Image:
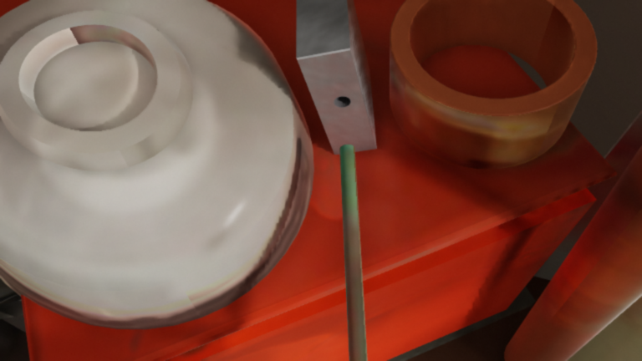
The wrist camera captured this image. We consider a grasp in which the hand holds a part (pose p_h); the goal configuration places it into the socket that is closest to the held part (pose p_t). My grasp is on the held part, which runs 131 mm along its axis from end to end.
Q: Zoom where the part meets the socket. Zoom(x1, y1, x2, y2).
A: zoom(270, 70, 420, 220)
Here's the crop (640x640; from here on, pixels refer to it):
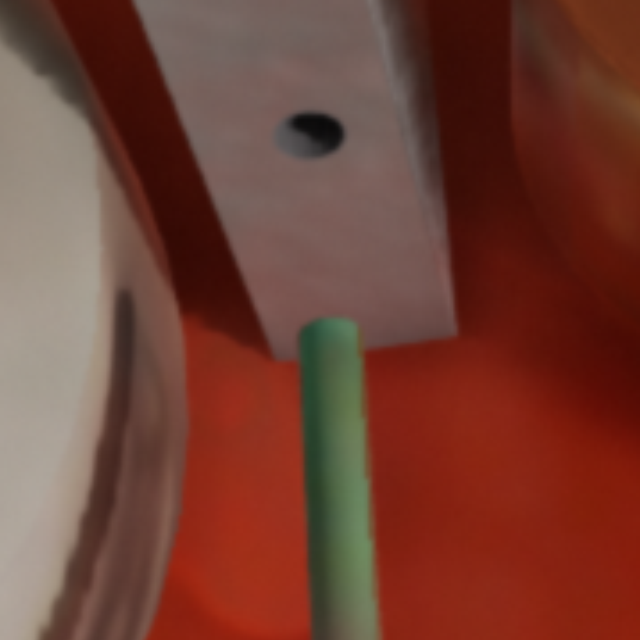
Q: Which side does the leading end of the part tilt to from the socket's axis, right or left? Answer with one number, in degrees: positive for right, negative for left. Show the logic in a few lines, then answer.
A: Leading end at (329, 332)
30 mm back along its center line: (344, 600)
If it were straight, that would be at (344, 592)
The difference has a component of 0.2 px left
At about 10.4 px/mm, that's 0.2 / 10.4 = 0.0 mm
Its back end leans asin(0.0 / 30) = 0° that way
=> 0
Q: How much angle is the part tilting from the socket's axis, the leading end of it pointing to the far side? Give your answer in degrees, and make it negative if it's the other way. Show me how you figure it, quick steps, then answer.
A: If it were straight, the part would be seen about 56° from end-on
It's seen about 60° from end-on
Its back end leans 60 - 56 = 4° to the far side, so its leading end points to the near side
=> -4
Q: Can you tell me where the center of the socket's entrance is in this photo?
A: (309, 135)
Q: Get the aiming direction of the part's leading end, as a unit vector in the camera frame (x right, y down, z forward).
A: [-0.02, -0.89, 0.45]
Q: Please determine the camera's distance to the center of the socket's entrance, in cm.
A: 25.1 cm
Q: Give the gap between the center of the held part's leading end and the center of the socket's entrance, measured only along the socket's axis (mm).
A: 25.4
